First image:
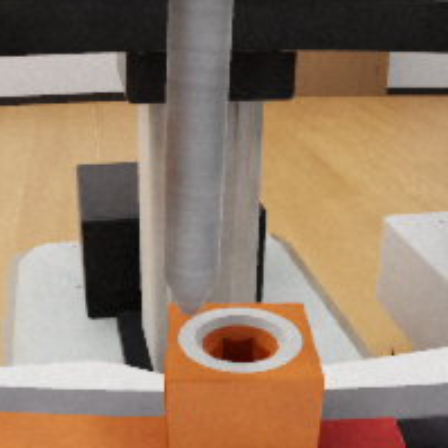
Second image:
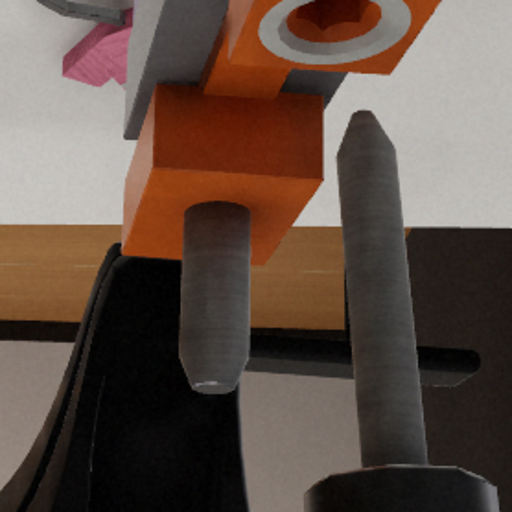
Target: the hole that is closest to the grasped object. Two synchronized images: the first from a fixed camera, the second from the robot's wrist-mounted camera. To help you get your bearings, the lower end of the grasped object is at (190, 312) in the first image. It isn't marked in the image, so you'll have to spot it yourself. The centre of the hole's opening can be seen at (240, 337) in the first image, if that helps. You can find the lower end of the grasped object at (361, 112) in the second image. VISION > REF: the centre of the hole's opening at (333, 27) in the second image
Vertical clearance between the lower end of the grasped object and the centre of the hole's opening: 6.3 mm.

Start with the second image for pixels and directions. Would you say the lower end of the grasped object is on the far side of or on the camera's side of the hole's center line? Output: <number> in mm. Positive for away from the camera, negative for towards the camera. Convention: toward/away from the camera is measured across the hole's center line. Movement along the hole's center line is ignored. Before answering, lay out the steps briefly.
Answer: The second image: leading end at (361, 112), hole at (333, 27)
The first image: leading end at (190, 312), hole at (240, 337)
Let g be the gap along the axis, d the offset away from the second image's camera, and s the offset to the right in the second image
s ≈ 2.7 mm
In the second image it looks 9.2 mm out along the axis: 0.85 g + 0.53 d - 0.01 s = 9.2
In the first image it looks -5.7 mm across the axis (right is positive): -0.92 d + 0.38 s = -5.7
Solving: g = 6.3 mm, d = 7.3 mm
=> 7.3
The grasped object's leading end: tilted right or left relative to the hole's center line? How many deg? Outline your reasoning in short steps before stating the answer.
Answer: Leading end at (361, 112)
30 mm back along its center line: (386, 381)
If it were straight, that would be at (366, 381)
The difference has a component of 20.6 px right
At about 10.78 px/mm, that's 20.6 / 10.78 = 1.9 mm
Its rear end leans asin(1.9 / 30) = 4° that way, so its leading end points left
=> left, 4°
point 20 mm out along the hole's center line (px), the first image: (246, 182)
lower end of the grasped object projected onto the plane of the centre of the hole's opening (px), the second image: (361, 60)
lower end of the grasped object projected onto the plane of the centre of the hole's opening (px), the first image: (190, 359)
